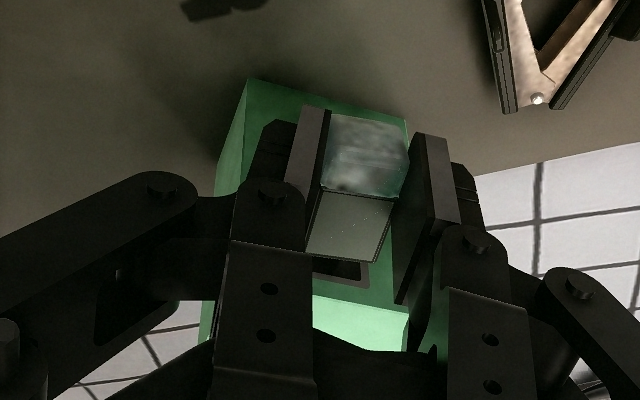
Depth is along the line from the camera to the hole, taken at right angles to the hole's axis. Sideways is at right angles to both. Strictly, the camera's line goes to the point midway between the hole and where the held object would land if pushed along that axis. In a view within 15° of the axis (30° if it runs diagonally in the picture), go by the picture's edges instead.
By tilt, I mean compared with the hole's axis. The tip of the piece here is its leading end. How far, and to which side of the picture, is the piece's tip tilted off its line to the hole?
8.5° to the right
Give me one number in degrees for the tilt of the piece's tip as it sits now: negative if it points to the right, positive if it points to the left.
-8.5°
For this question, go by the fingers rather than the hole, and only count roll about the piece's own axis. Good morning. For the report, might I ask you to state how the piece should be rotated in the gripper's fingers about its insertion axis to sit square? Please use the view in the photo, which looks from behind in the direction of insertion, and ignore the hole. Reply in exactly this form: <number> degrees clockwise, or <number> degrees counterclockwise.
8.7 degrees clockwise
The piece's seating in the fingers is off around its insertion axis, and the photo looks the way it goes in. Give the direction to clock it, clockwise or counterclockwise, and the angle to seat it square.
clockwise, 8.7°
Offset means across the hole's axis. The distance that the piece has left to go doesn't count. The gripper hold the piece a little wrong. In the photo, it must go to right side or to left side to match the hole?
Left side
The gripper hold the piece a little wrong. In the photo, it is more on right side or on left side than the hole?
Right side
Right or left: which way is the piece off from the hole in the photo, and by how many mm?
Right, 3 mm
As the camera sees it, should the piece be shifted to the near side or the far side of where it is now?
the far side
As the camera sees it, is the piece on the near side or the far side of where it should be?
the near side
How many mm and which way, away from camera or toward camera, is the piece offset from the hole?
1 mm toward the camera.
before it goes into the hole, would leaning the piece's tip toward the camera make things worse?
yes
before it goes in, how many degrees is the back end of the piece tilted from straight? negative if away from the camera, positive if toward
-3.7°
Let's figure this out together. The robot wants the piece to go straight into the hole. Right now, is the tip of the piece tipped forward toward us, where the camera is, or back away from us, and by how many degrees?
Forward toward us, 3.7 degrees.
